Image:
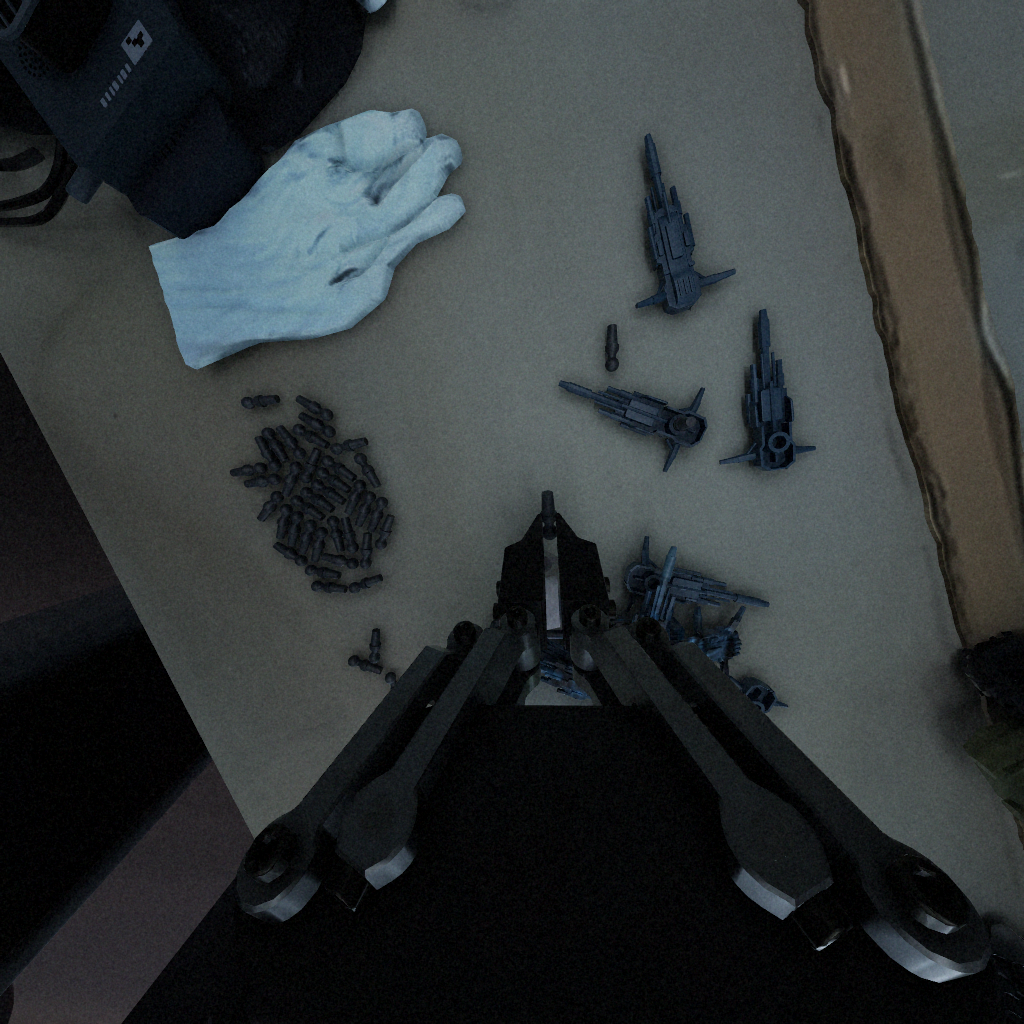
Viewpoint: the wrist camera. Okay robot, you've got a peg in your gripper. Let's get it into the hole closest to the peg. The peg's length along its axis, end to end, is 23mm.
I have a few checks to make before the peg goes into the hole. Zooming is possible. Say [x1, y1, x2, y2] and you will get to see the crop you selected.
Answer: [500, 470, 620, 590]
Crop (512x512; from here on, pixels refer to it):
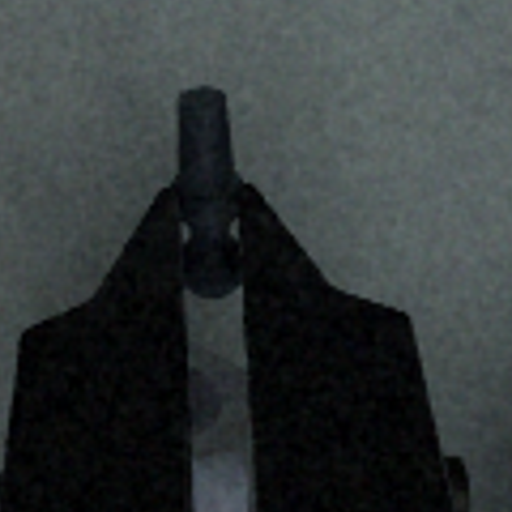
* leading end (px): (213, 293)
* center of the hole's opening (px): (163, 402)
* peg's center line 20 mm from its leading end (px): (203, 125)
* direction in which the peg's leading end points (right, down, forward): [0.11, 0.87, 0.49]
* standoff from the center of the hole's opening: 11.5 mm
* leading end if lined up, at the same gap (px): (155, 315)
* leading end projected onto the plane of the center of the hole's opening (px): (219, 380)
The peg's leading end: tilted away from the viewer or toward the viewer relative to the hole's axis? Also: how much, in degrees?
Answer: toward, 1 degree
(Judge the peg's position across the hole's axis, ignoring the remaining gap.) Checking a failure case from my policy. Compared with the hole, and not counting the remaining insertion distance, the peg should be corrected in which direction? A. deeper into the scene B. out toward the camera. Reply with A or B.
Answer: B
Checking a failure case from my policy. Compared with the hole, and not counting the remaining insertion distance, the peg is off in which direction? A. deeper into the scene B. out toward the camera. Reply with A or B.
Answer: A
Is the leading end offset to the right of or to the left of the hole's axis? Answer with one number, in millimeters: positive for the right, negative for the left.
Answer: 6.2
